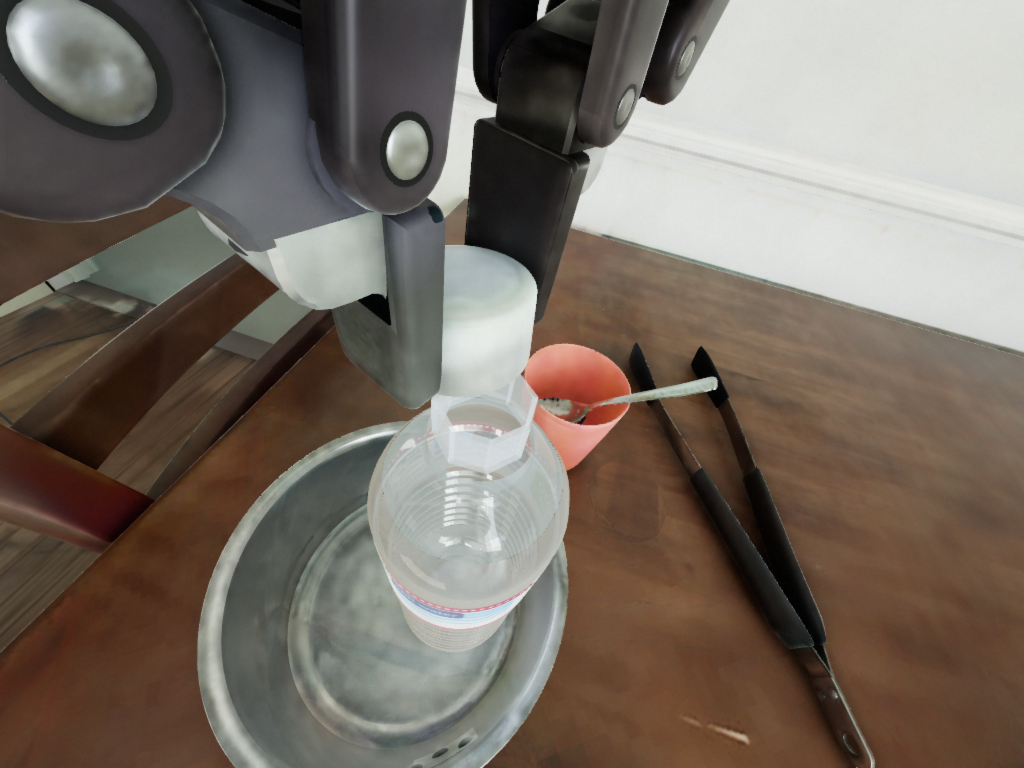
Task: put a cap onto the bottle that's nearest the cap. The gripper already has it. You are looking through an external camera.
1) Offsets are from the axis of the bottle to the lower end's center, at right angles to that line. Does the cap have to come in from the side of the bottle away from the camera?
Yes

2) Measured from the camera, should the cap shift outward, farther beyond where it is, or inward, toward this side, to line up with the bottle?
Inward

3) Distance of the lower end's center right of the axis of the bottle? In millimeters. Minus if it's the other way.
-7

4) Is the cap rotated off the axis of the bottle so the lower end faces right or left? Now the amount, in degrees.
4 degrees right

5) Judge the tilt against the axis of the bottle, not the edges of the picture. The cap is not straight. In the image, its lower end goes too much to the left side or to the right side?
right

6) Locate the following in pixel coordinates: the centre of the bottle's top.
(486, 398)

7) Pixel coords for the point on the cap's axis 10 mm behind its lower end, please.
(460, 308)

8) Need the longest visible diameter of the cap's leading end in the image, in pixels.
139

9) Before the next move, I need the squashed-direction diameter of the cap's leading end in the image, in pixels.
90

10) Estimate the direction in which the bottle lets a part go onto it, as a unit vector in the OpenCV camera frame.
[-0.15, 0.65, 0.74]

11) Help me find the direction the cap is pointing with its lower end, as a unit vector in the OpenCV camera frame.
[-0.09, 0.70, 0.71]

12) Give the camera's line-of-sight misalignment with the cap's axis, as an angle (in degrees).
50

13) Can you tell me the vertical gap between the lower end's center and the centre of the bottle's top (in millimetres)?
10

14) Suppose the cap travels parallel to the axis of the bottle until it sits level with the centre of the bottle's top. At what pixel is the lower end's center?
(459, 376)
